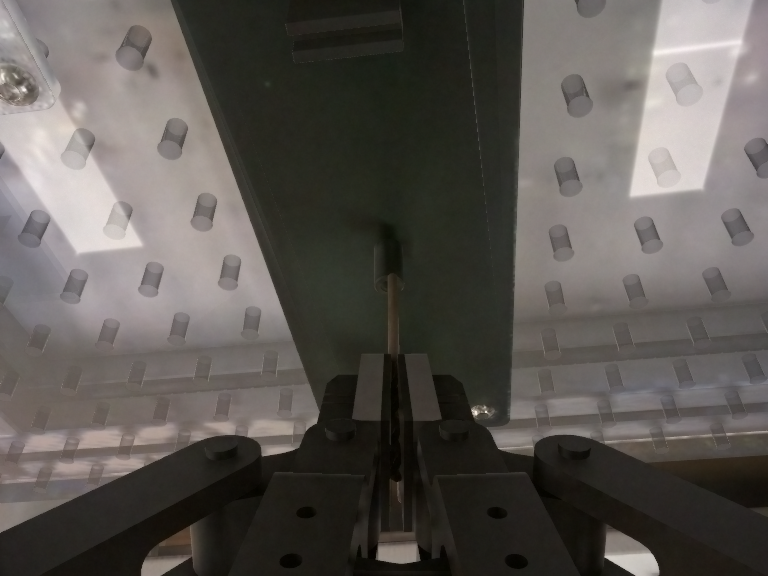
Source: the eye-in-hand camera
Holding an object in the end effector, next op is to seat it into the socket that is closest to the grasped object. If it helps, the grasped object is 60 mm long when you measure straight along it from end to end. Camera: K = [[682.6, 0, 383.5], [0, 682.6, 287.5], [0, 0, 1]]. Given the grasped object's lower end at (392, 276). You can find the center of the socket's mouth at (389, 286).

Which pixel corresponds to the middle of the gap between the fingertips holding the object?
(394, 406)
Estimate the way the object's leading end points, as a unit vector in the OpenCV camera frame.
[0.00, -0.66, 0.75]
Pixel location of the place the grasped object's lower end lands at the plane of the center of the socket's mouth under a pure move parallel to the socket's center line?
(392, 272)
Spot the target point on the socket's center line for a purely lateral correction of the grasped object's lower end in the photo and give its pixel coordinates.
(389, 290)
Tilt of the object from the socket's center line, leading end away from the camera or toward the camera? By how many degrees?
7° away
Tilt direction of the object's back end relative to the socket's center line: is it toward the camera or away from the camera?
toward
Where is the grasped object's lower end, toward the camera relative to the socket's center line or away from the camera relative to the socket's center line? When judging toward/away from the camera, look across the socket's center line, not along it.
toward
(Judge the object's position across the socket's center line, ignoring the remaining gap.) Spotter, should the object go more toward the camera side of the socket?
No
